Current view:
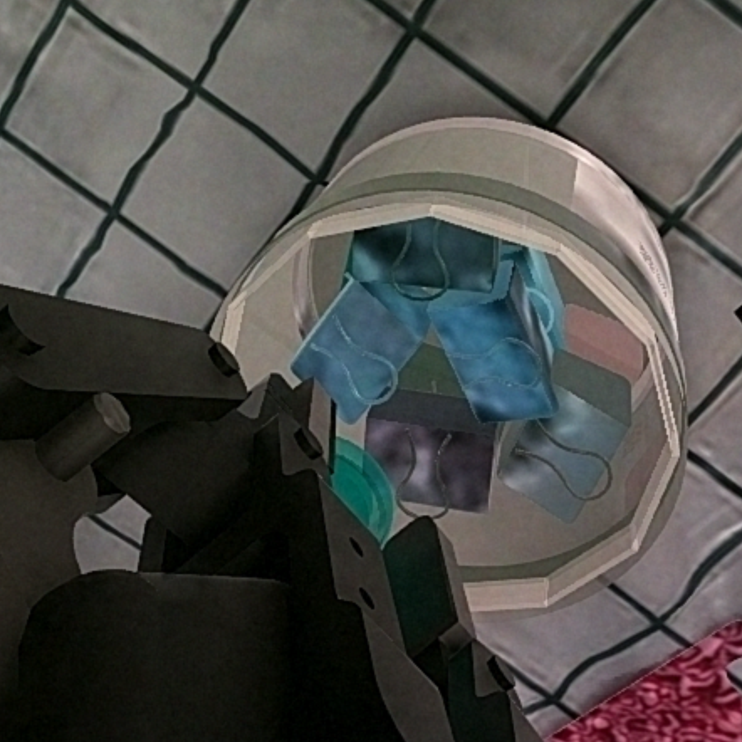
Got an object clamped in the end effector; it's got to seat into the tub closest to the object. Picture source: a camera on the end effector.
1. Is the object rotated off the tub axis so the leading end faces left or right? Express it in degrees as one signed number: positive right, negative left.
-2
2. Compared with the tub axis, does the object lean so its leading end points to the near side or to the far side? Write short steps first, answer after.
Leading end at (320, 498)
10 mm back along its center line: (308, 528)
If it were straight, that would be at (304, 534)
The difference has a component of 6.3 px to the near side
At about 4.15 px/mm, that's 6.3 / 4.15 = 1.5 mm
Its rear end leans asin(1.5 / 10) = 9° that way, so its leading end points to the far side
Answer: Far side
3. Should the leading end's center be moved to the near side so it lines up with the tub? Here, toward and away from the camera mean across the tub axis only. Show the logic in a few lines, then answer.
Leading end at (320, 498), tub at (432, 428)
Gap along the axis ≈ 14.0 mm
Pushed straight in, it lands at (339, 453)
Its miss has a component of 56.6 px to the far side
Scale that way ≈ 3.96 px/mm
Offset = 56.6 / 3.96 = 14.3 mm
Answer: Yes
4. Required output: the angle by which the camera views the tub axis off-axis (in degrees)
37
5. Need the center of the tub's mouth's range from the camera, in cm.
19.8 cm
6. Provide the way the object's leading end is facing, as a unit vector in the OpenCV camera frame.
[0.13, -0.20, 0.97]
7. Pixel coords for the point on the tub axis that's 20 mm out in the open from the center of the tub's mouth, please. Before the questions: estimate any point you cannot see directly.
(413, 495)
